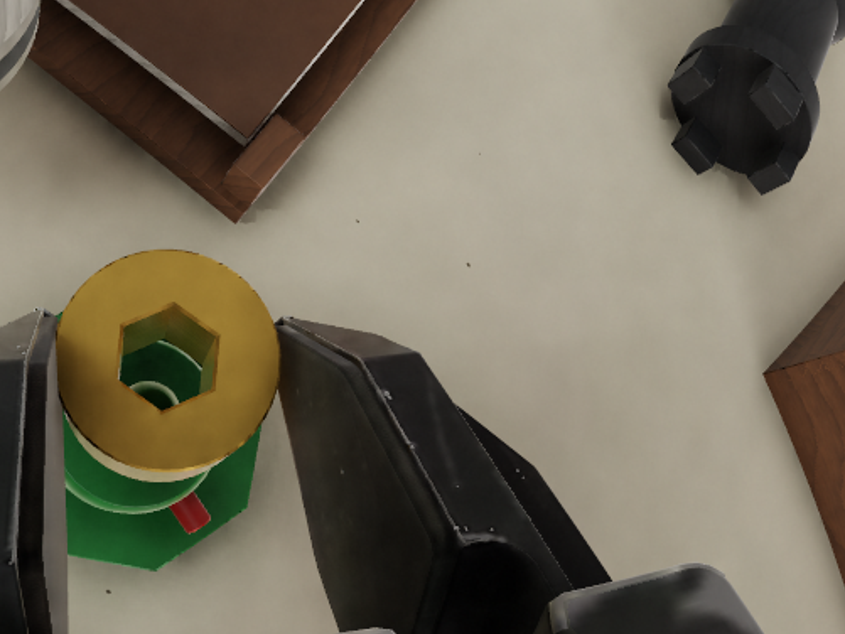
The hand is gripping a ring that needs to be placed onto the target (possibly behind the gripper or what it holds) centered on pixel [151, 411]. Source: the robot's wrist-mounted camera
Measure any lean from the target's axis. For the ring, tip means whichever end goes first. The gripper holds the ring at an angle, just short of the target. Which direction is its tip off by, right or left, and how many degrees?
Right, 5.7 degrees

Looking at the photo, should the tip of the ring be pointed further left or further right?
It should be pointed further left.

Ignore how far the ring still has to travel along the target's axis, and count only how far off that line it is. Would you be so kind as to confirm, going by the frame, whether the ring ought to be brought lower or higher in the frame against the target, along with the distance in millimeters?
Lower, 3.4 mm

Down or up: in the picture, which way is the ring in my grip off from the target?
up

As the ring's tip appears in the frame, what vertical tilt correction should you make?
Tip tilted up

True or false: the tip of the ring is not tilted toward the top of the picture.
True
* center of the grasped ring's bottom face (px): [159, 383]
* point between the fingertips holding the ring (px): [159, 347]
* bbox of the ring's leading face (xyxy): [60, 289, 257, 482]
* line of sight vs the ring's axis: 10.7 degrees

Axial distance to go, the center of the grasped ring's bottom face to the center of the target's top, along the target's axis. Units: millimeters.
Unclear when looking along the axis: about 0 to 11 mm. A look from the side would settle it.
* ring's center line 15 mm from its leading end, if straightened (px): [179, 366]
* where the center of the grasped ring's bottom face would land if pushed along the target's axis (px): [156, 386]
